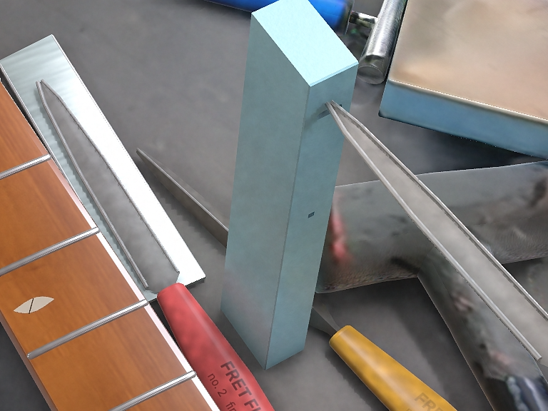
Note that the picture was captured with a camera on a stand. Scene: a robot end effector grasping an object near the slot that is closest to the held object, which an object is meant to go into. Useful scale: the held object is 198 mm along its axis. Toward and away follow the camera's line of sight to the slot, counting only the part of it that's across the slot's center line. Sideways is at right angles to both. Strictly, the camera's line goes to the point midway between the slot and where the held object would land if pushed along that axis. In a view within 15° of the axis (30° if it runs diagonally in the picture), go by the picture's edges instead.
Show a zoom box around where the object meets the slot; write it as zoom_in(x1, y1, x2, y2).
zoom_in(280, 60, 420, 200)
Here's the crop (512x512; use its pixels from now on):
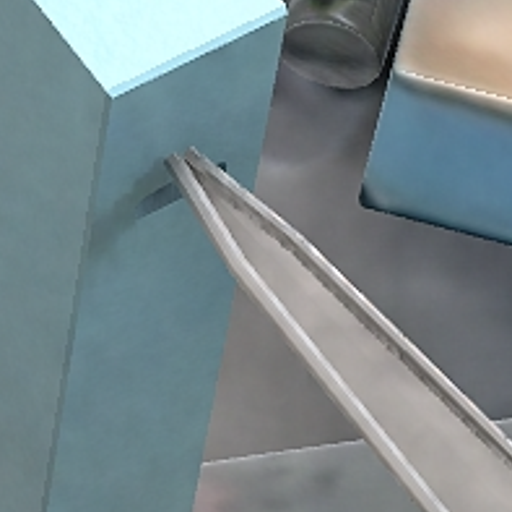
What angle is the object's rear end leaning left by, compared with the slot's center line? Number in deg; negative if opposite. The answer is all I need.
-3
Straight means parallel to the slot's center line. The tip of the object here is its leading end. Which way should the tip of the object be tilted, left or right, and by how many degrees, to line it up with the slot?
Right, 3 degrees
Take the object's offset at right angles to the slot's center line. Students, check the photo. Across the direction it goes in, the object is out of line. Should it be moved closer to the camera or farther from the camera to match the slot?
Farther
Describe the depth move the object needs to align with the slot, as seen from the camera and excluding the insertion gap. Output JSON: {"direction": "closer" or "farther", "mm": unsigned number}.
{"direction": "farther", "mm": 5.3}
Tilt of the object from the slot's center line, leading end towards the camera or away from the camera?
Away
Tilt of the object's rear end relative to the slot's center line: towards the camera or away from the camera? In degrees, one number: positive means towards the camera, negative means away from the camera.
5
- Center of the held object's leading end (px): (178, 156)
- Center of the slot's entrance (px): (181, 187)
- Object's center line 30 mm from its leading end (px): (417, 417)
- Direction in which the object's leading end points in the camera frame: [-0.56, -0.66, 0.51]
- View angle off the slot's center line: 64°
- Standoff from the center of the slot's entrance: 0.5 mm
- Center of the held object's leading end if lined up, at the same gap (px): (184, 191)
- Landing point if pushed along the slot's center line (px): (174, 151)
